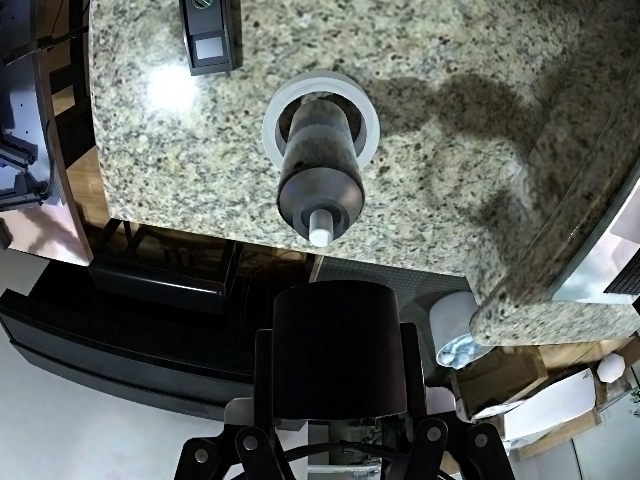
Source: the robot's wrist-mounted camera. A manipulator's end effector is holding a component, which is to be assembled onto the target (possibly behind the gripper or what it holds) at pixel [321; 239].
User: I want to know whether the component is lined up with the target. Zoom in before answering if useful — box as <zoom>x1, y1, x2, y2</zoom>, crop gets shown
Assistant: <zoom>240, 210, 490, 460</zoom>
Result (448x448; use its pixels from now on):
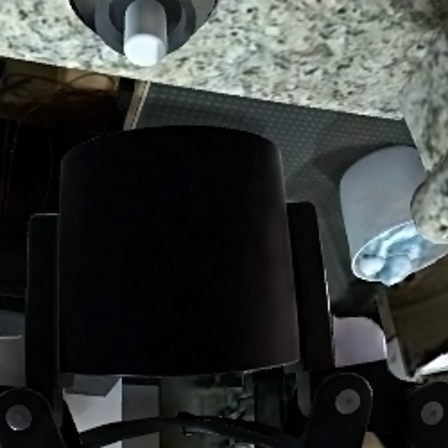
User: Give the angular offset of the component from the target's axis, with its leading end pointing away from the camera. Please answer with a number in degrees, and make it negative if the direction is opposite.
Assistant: -19
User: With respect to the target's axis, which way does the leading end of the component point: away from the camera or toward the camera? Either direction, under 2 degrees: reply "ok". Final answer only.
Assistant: toward
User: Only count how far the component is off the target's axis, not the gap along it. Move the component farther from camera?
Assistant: No
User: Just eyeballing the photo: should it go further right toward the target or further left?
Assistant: It should go further left.
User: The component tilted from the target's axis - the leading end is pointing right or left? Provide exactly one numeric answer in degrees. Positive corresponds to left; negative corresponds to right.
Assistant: 0
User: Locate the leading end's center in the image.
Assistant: (170,166)
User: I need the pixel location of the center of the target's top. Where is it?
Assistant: (145,52)
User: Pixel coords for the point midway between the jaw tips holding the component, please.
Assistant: (172,211)
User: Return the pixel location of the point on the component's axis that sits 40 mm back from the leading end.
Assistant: (177,338)
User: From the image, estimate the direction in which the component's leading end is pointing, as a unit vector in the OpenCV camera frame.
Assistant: [-0.02, -0.87, 0.49]
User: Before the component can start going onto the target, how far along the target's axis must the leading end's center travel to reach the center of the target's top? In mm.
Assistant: 36.1 mm
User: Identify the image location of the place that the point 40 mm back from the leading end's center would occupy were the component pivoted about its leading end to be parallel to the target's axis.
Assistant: (178,327)
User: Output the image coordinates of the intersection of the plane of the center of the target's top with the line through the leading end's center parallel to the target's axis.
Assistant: (165,62)
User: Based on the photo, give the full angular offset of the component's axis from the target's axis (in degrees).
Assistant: 19 degrees
